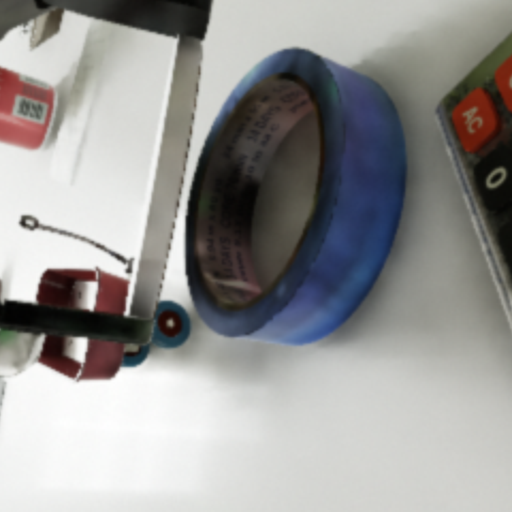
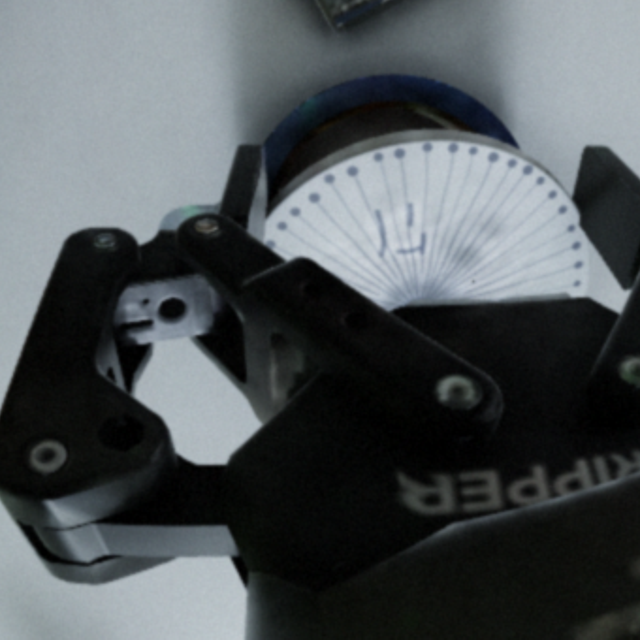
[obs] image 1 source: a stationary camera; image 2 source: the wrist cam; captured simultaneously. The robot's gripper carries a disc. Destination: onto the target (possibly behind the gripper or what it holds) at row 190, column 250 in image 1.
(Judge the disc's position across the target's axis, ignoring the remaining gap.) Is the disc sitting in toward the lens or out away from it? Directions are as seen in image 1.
out
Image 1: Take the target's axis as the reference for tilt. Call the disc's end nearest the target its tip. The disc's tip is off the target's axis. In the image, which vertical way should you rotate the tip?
Down
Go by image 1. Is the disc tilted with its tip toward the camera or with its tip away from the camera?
It's tilted 20° with its tip toward the camera.
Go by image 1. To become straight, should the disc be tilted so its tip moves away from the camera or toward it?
It should be tilted so its tip moves away from the camera.
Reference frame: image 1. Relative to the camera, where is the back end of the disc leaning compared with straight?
Away from the camera
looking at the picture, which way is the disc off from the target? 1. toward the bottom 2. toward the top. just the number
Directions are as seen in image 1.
1
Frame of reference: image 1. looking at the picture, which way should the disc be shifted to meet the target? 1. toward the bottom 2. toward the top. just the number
2
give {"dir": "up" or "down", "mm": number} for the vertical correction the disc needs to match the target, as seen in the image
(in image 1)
{"dir": "up", "mm": 7.7}
